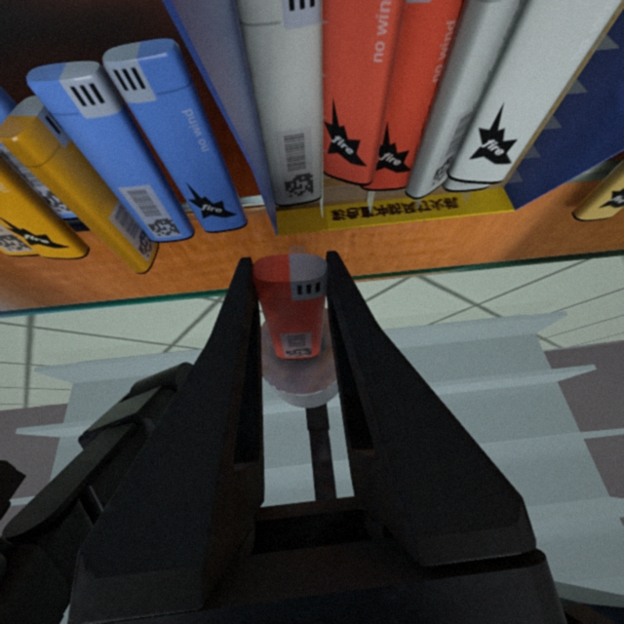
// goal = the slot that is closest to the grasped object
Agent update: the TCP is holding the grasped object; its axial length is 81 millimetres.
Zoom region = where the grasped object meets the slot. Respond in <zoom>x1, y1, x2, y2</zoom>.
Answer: <zoom>250, 250, 380, 380</zoom>
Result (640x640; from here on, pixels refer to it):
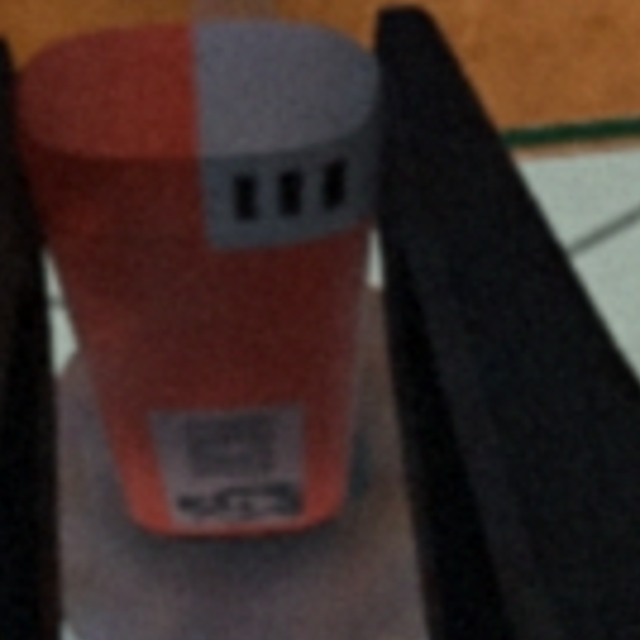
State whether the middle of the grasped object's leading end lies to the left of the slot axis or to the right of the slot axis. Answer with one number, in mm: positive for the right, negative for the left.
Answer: -2.9
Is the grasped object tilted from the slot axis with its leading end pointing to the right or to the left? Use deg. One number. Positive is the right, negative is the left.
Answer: -3.2
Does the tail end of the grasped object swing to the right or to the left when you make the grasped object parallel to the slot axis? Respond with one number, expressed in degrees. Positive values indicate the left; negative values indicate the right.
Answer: 3.2
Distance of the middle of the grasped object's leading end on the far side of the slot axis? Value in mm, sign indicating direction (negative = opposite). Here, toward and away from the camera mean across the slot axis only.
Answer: -2.0
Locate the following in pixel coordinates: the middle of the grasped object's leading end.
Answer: (237, 491)
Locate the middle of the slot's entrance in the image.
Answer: (258, 471)
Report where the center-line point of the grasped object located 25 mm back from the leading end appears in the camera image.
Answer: (228, 408)
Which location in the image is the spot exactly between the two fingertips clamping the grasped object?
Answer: (197, 69)
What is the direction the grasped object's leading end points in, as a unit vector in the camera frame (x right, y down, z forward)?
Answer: [-0.01, 0.44, 0.90]
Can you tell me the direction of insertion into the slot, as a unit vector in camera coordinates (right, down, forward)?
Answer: [0.05, 0.43, 0.90]
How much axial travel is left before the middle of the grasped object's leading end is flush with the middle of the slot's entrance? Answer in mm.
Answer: 0.9 mm
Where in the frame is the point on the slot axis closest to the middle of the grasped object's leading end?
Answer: (257, 468)
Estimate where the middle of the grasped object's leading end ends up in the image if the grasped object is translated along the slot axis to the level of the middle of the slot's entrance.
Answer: (237, 493)
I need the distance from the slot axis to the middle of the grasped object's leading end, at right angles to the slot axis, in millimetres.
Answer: 3.5
